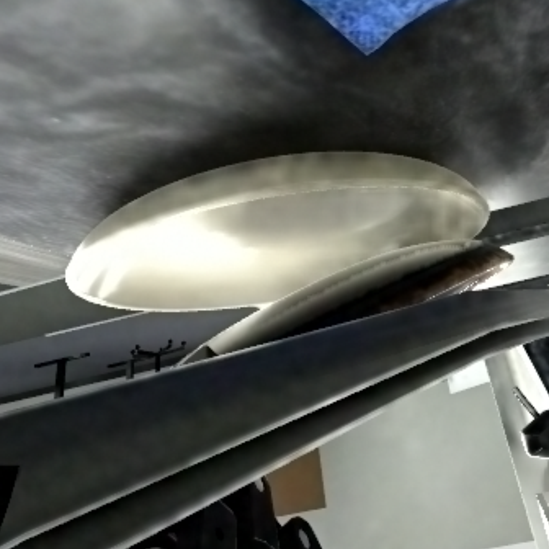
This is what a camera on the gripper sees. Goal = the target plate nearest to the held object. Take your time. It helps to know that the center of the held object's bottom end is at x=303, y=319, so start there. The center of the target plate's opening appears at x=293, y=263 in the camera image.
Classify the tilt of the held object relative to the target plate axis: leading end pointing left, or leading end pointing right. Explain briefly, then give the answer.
Leading end at x=303, y=319
10 mm back along its center line: x=310, y=337
If it were straight, that would be at x=305, y=339
The difference has a component of 5.3 px right
At about 1.92 px/mm, that's 5.3 / 1.92 = 2.8 mm
Its rear end leans asin(2.8 / 10) = 16° that way, so its leading end points left
=> Left
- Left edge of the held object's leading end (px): x=152, y=396
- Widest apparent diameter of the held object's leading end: 321 px
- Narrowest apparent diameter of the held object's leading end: 49 px
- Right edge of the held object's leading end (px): x=430, y=253
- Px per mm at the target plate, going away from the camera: 0.4
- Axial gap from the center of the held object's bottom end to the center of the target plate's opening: 30.2 mm
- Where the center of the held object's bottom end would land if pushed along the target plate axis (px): x=296, y=262
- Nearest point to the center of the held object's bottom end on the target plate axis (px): x=300, y=320
